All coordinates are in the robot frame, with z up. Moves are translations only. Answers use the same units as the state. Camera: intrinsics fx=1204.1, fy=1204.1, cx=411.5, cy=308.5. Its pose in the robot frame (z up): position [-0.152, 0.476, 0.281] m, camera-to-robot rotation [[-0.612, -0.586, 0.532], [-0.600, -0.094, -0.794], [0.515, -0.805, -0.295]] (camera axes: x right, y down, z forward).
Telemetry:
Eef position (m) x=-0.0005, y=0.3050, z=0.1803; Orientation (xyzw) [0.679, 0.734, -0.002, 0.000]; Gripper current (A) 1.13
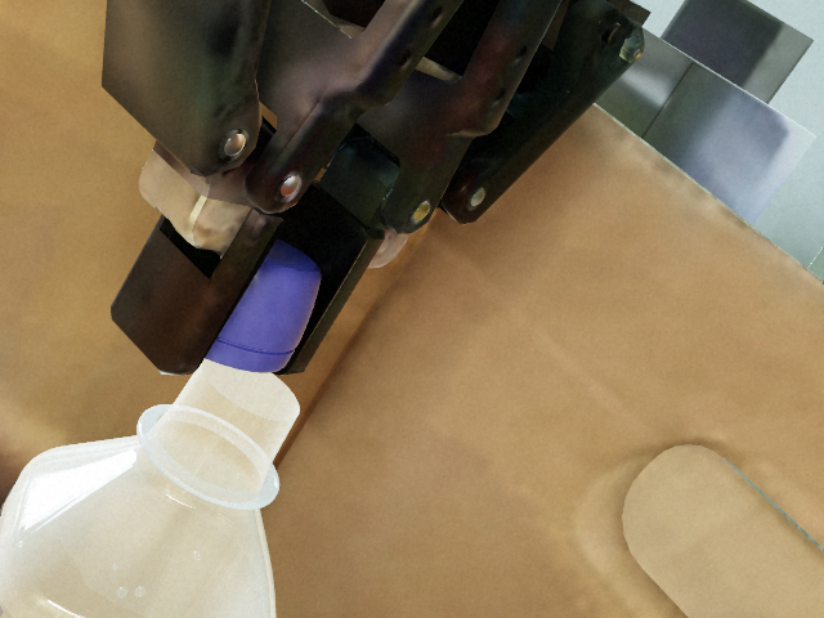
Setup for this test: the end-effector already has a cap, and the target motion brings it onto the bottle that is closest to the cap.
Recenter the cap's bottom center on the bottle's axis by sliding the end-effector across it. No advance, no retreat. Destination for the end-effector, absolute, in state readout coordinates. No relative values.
x=-0.0064, y=0.2957, z=0.1803
